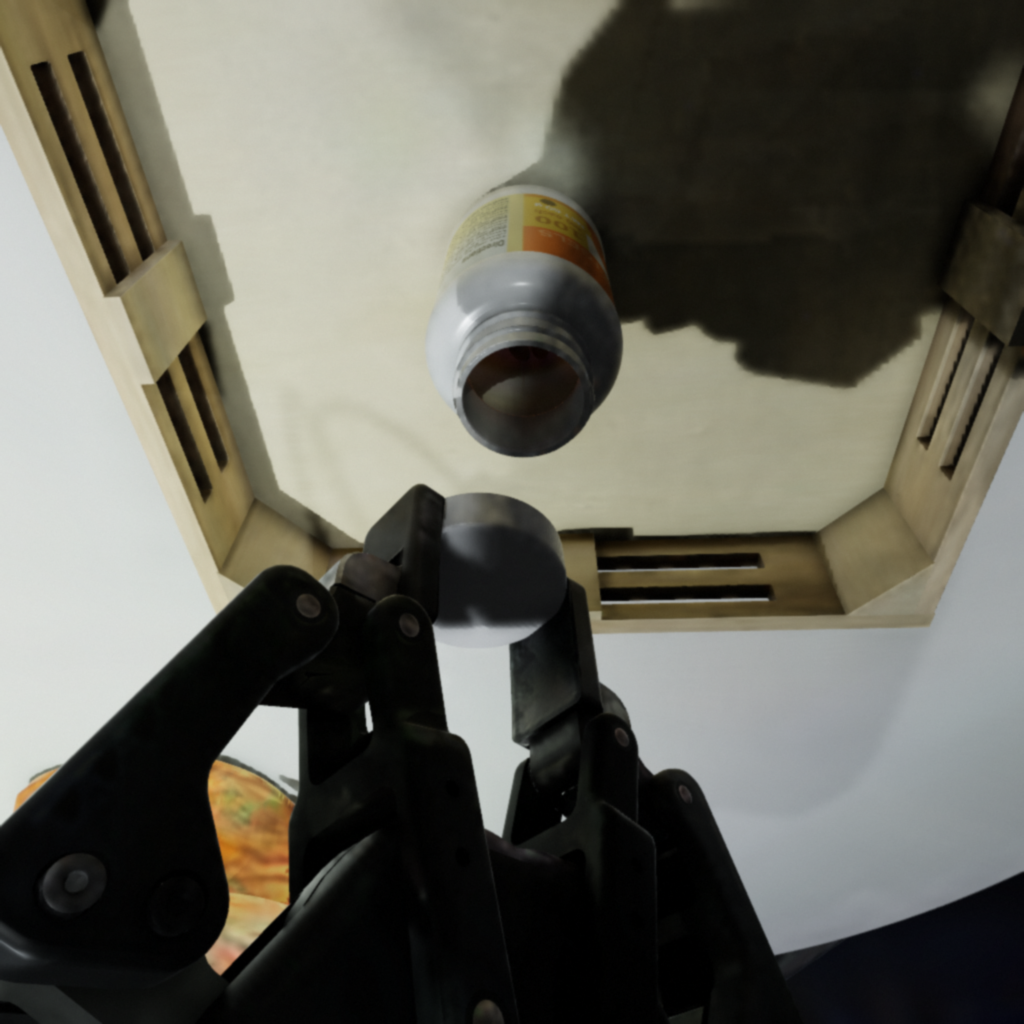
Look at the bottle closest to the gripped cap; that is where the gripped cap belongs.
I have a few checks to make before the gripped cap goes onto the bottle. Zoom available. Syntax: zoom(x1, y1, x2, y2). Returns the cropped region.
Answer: zoom(300, 270, 700, 670)
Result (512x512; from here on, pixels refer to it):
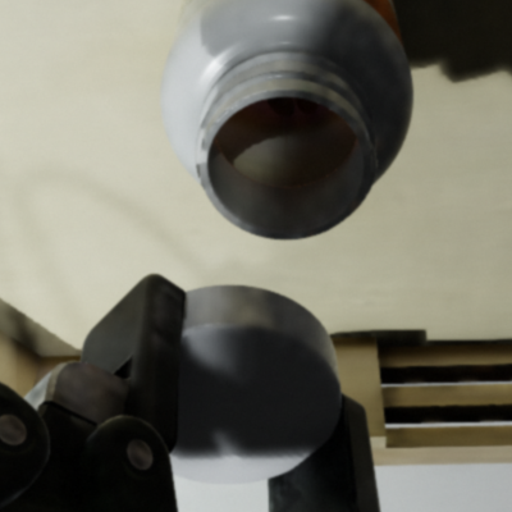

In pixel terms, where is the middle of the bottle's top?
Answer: [285, 169]

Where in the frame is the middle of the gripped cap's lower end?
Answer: [228, 369]

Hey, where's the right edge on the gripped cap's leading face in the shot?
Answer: [336, 370]

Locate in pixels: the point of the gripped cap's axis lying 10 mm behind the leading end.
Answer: [229, 407]

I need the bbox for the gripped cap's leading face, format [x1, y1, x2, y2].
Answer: [120, 284, 336, 443]

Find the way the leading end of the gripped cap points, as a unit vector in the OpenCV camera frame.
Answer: [-0.05, -0.63, 0.78]

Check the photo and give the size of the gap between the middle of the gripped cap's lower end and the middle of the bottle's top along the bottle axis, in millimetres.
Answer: 35.4 mm

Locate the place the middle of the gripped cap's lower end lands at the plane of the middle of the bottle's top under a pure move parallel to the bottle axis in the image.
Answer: [237, 259]

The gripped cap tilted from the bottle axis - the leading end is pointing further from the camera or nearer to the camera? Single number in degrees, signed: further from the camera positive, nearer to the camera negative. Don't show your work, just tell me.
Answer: 0

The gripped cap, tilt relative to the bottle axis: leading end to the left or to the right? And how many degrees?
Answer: Left, 4 degrees

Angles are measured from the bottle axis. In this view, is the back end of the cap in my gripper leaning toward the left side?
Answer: No

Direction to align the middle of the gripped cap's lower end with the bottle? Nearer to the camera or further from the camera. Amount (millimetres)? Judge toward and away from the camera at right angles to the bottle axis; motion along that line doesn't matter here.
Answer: Nearer, 23.1 mm

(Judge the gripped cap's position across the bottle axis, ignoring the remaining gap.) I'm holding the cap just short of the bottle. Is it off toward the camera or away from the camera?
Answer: It's off away from the camera.

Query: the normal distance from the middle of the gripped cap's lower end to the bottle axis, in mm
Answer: 24.8 mm
